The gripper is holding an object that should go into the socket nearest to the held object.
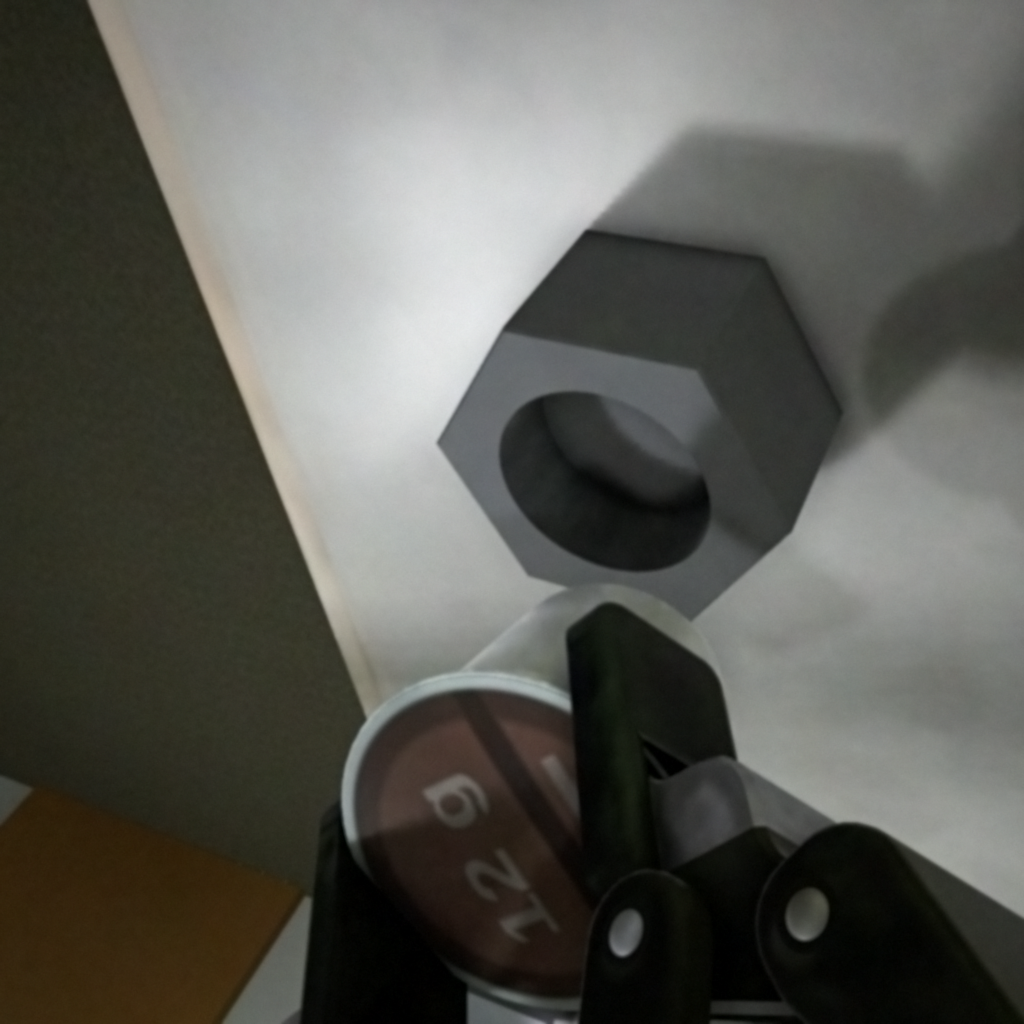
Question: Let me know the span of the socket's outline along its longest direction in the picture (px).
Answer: 229 px

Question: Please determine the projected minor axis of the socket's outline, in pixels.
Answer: 158 px

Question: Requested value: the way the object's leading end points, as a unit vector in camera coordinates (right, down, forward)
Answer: [0.37, -0.31, 0.88]

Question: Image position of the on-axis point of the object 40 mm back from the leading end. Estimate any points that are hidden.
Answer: (526, 824)

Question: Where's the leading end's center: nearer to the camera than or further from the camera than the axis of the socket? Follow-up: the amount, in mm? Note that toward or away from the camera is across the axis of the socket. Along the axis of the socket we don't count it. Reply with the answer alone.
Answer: Further, 8.0 mm

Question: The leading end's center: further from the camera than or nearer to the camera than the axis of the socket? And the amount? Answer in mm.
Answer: Further, 8.0 mm

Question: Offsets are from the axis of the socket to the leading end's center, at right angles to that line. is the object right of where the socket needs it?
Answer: yes

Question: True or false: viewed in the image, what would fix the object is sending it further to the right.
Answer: False

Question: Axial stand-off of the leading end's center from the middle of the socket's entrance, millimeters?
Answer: 29.3 mm

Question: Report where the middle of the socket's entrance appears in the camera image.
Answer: (601, 486)

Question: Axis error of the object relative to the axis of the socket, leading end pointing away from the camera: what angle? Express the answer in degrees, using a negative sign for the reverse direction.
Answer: +23

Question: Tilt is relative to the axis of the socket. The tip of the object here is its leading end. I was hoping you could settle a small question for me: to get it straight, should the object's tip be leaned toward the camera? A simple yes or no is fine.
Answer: Yes

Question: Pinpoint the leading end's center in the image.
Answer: (614, 685)

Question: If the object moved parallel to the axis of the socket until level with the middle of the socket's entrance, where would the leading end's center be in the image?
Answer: (677, 565)
